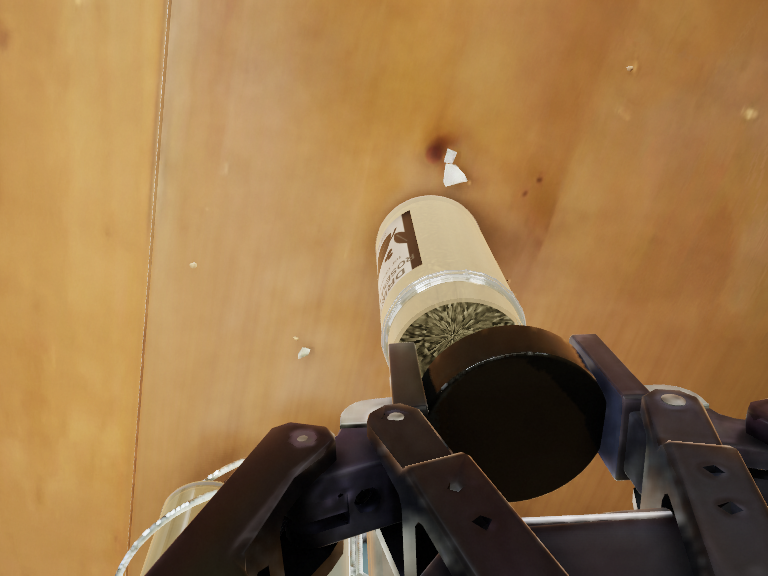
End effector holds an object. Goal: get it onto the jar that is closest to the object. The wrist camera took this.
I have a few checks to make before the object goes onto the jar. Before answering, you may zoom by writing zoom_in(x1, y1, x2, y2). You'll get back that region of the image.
zoom_in(320, 180, 690, 550)
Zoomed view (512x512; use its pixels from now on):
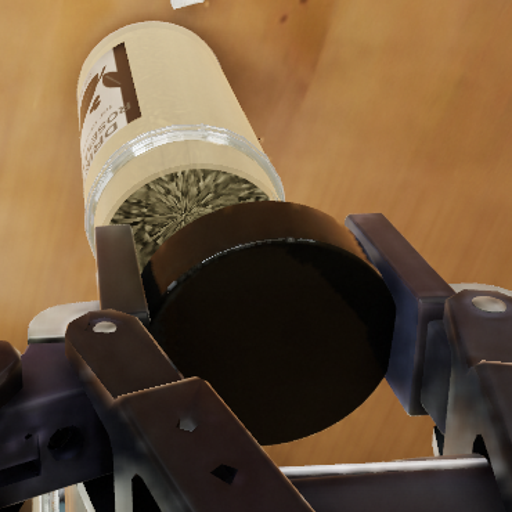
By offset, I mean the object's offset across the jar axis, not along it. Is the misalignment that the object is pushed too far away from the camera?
Yes
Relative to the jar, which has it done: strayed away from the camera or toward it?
away
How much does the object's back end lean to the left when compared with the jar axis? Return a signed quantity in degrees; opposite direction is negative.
-1
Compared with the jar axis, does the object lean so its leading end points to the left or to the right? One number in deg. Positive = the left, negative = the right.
+1
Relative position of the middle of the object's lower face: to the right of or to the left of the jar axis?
Right
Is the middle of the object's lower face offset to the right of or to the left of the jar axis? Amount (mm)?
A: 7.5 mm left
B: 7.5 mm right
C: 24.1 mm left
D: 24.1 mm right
B
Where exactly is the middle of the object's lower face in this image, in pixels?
(253, 306)
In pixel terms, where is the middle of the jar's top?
(194, 251)
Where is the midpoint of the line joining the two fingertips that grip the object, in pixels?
(235, 263)
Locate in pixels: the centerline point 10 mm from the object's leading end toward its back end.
(266, 341)
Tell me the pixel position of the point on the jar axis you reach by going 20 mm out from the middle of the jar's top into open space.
(211, 310)
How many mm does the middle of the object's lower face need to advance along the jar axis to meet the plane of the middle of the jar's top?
18.2 mm
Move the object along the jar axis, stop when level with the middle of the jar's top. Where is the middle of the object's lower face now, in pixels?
(233, 252)
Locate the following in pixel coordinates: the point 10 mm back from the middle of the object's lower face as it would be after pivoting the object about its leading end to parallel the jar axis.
(265, 341)
